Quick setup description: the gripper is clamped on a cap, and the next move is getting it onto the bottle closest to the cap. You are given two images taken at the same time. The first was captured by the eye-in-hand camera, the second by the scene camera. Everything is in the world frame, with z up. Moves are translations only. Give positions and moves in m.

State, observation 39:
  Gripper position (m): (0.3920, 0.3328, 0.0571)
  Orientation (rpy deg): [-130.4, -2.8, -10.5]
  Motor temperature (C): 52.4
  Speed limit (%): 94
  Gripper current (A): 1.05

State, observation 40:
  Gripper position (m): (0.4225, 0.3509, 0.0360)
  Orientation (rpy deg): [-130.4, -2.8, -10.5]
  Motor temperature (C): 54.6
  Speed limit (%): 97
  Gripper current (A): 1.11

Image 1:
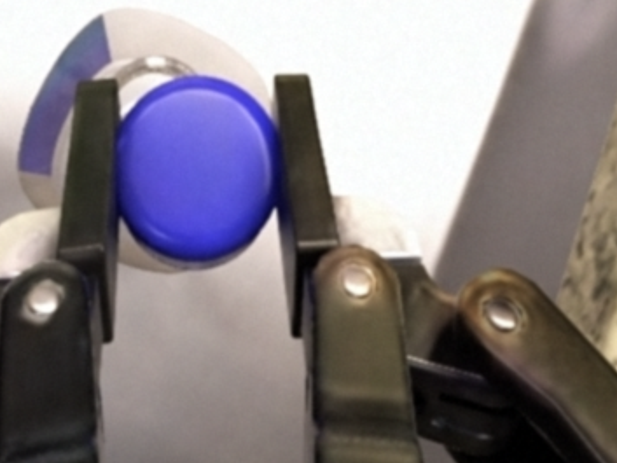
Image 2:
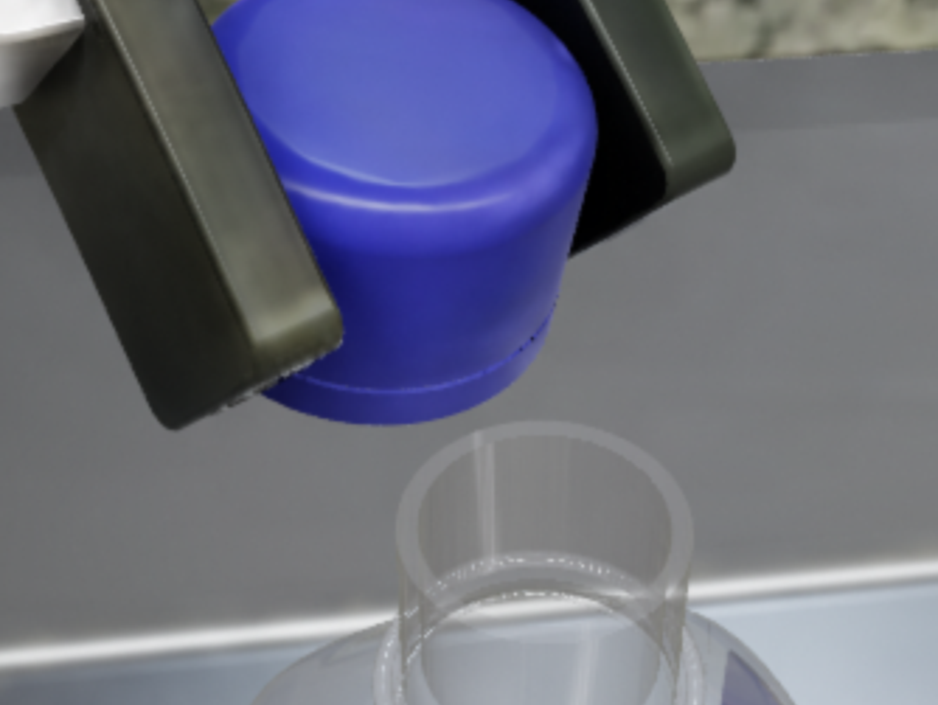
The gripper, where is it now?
(0.4225, 0.3509, 0.0360)

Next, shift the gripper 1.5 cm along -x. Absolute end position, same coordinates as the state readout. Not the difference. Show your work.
Now at (0.4225, 0.3509, 0.0360)
Move by (-0.0150, 0.0000, 0.0000)
x: 0.4225 - 0.0150 = 0.4075
y: 0.3509 + 0.0000 = 0.3509
z: 0.0360 + 0.0000 = 0.0360
So: (0.4075, 0.3509, 0.0360)

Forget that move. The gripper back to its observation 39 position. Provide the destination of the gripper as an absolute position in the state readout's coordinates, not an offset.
(0.3920, 0.3328, 0.0571)
